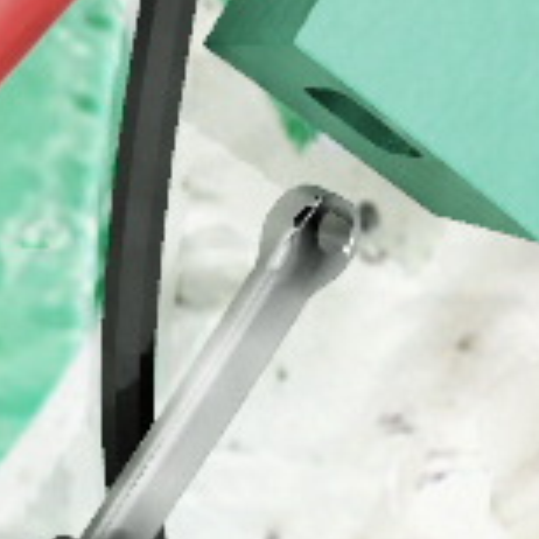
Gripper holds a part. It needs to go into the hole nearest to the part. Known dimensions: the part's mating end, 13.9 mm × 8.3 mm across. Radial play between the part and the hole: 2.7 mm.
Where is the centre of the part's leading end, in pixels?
(336,193)
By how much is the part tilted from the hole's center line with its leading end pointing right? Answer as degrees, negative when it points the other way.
1.1
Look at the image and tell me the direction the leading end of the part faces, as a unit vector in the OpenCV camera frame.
[0.53, -0.85, -0.02]
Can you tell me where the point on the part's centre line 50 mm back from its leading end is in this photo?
(153,483)
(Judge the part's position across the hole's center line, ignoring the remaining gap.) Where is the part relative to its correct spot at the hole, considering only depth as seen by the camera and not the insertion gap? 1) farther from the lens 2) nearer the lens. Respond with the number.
2
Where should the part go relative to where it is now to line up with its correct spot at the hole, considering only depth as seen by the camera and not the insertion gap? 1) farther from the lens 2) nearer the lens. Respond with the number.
1
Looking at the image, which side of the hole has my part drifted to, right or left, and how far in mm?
Right, 1.9 mm
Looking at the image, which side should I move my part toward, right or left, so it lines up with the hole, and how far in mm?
Left, 1.9 mm
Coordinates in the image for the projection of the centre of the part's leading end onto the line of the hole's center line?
(322,194)
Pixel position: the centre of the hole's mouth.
(363,122)
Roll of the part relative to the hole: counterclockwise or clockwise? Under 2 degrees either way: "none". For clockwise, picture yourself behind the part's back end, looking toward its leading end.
clockwise
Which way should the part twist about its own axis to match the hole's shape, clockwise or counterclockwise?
counterclockwise
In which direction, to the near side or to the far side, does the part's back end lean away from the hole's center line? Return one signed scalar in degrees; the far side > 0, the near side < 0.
1.7
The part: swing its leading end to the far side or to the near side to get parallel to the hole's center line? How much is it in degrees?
far side, 1.7 degrees
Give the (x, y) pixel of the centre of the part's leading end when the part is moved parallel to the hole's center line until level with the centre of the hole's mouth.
(379,118)
